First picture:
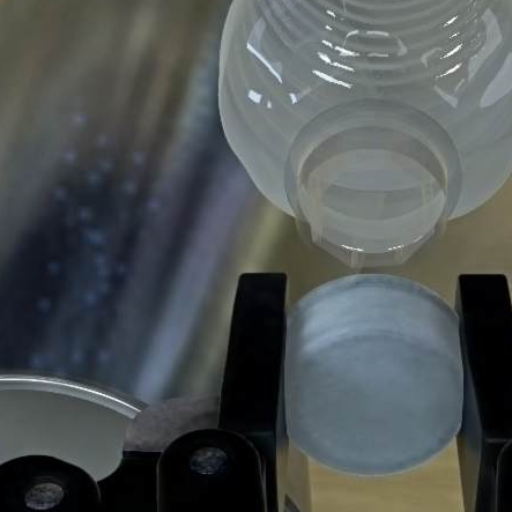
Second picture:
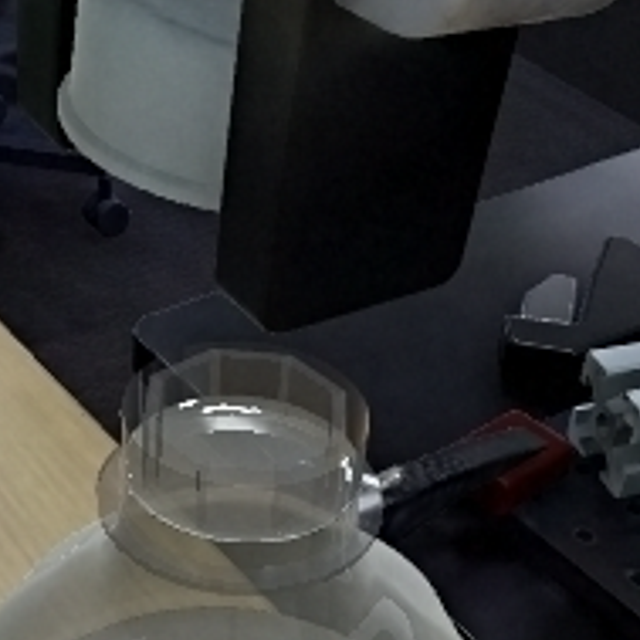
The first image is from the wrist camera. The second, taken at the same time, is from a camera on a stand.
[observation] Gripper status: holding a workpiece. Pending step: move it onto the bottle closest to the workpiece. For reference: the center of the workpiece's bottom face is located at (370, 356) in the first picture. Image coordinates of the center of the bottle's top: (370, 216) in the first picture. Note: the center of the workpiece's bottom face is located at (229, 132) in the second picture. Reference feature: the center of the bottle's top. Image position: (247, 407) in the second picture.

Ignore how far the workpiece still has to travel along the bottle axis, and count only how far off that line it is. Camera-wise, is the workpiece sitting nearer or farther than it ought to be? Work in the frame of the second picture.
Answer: nearer
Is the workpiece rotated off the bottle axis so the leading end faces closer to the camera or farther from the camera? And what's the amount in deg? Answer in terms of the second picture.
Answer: 0 deg
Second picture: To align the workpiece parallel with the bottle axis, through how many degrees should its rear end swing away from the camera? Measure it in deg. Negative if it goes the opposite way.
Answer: 0
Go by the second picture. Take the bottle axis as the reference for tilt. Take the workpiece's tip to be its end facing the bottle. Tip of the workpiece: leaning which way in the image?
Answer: Left
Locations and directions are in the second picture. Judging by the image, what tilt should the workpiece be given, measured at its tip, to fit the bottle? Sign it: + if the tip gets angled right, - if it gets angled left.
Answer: 5°
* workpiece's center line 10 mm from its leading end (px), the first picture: (372, 398)
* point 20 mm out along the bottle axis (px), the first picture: (366, 288)
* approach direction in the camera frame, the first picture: [0.09, -0.61, 0.79]
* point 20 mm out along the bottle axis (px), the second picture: (258, 230)
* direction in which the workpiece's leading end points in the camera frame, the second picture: [-0.21, 0.73, 0.65]
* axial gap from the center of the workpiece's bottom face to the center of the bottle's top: 30.9 mm
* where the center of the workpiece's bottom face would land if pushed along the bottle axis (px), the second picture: (216, 424)
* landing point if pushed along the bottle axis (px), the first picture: (375, 238)
